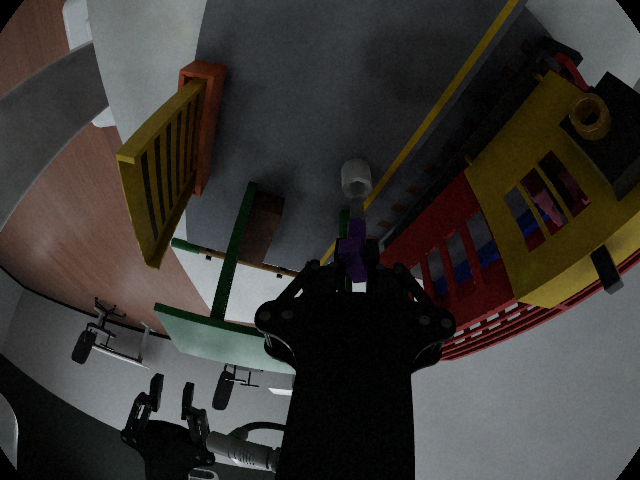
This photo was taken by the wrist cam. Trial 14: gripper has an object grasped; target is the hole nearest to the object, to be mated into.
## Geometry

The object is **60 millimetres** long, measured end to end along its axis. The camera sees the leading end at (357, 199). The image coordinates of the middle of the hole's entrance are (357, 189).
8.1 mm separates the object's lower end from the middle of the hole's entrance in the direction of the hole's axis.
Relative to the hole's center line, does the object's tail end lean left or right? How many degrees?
3.5° left

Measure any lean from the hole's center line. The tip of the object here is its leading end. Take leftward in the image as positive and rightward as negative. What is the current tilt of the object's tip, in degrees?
-3.5°

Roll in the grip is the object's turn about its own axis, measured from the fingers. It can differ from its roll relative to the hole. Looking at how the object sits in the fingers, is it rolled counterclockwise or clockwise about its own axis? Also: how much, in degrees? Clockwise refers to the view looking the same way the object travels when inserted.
Hard to tell from this view: probably between 8.0° clockwise and 22.0° counterclockwise. I'd look again from closer, or from another side.

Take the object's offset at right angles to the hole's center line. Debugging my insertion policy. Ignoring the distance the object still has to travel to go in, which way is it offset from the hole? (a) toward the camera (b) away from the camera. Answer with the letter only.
b

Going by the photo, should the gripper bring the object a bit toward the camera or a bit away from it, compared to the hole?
A bit toward the camera, 3.2 mm.

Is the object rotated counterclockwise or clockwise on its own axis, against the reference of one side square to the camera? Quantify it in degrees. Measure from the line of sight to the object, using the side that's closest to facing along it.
Hard to tell from this view: somewhere between 5.0° counterclockwise and 35.0° counterclockwise. A closer look or another angle would help.
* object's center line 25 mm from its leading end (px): (357, 224)
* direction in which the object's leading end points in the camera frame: [0.11, -0.79, 0.61]
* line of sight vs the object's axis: 43.2°
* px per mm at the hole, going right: 1.3
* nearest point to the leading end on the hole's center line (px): (358, 196)
